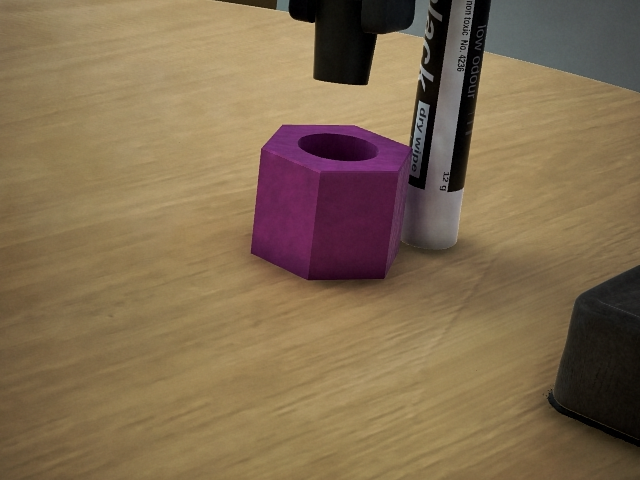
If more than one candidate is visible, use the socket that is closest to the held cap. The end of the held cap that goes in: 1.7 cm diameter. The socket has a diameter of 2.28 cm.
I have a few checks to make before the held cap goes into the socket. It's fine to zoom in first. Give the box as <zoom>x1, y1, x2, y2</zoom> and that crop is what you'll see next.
<zoom>180, 0, 430, 250</zoom>
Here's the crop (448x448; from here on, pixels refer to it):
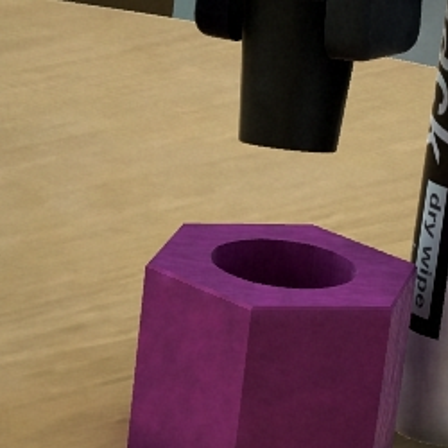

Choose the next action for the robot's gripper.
Swing the held cap's top 13° closer to the camera, pivoting on its bottom. Then push it straight in.

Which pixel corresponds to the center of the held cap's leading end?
(287, 147)

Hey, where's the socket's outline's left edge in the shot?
(210, 254)

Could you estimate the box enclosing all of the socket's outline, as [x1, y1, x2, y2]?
[210, 238, 356, 289]

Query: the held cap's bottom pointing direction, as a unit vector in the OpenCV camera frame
[-0.11, 0.98, 0.16]

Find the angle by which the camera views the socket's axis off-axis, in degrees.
72

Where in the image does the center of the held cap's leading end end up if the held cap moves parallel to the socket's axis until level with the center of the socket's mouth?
(273, 262)

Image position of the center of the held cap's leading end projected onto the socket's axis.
(297, 147)

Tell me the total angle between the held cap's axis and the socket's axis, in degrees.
13
